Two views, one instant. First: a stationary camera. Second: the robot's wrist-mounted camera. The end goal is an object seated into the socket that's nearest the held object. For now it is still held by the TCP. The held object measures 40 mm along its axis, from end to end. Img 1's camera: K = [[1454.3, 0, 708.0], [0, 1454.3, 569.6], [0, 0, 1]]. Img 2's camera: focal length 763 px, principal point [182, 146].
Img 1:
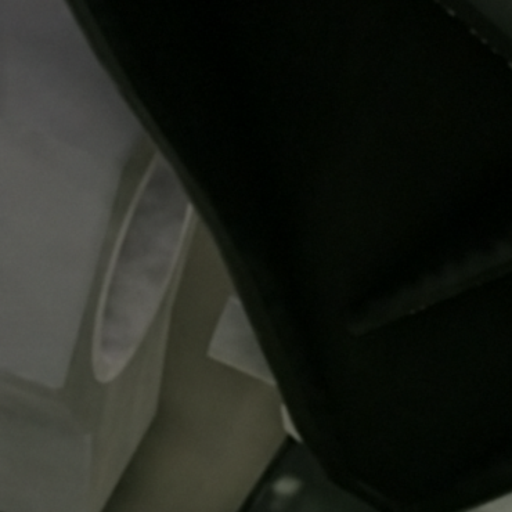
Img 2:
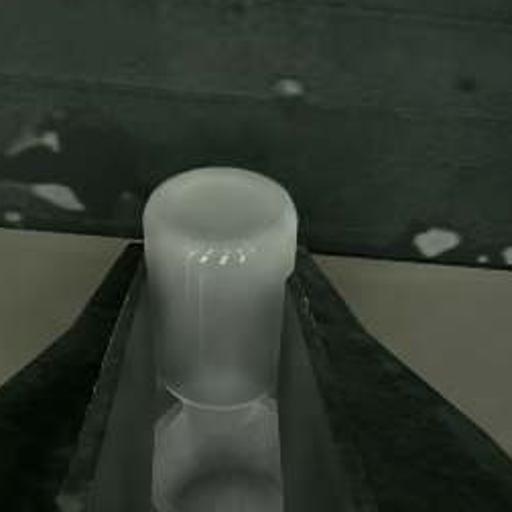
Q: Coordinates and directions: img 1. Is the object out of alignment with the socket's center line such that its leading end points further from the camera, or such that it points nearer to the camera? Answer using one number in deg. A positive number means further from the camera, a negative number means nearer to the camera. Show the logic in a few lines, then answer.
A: Leading end at [231, 303]
10 mm back along its center line: [321, 345]
If it were straight, that would be at [324, 338]
The difference has a component of 0.7 px further from the camera
At about 0.91 px/mm, that's 0.7 / 0.91 = 0.8 mm
Its back end leans asin(0.8 / 10) = 5° that way, so its leading end points nearer to the camera
Final answer: -5
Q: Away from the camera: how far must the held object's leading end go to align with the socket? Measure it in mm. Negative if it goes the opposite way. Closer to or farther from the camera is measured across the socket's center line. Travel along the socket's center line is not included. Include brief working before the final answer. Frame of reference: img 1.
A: Img 1: leading end at [231, 303], socket at [149, 251]
Img 2: leading end at [219, 403], socket at [229, 460]
Let g be the gap along the axis, d the offset away from img 1's camera, and s the offset downward in img 1
s ≈ 2.1 mm
In img 1 it looks 9.1 mm out along the axis: 0.98 g + 0.21 d = 9.1
In img 2 it looks -1.6 mm across the axis (right is positive): -0.65 d + 0.76 s = -1.6
Solving: g = 8.2 mm, d = 4.9 mm
Final answer: -4.9
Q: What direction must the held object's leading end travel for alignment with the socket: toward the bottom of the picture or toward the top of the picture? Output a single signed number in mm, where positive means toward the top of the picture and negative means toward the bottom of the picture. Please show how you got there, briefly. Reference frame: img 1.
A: Leading end at [231, 303], socket at [149, 251]
Gap along the axis ≈ 8.3 mm
Pushed straight in, it lands at [152, 274]
Its miss has a component of 20.2 px toward the bottom of the picture
Scale that way ≈ 9.78 px/mm
Offset = 20.2 / 9.78 = 2.1 mm
Final answer: 2.1
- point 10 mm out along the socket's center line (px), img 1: [247, 288]
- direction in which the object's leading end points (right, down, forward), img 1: [-0.88, -0.39, -0.28]
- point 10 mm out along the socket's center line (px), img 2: [229, 426]
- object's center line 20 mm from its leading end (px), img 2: [220, 312]
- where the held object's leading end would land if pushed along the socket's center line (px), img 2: [220, 432]
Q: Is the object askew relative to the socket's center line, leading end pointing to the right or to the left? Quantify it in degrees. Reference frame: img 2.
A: left, 1°
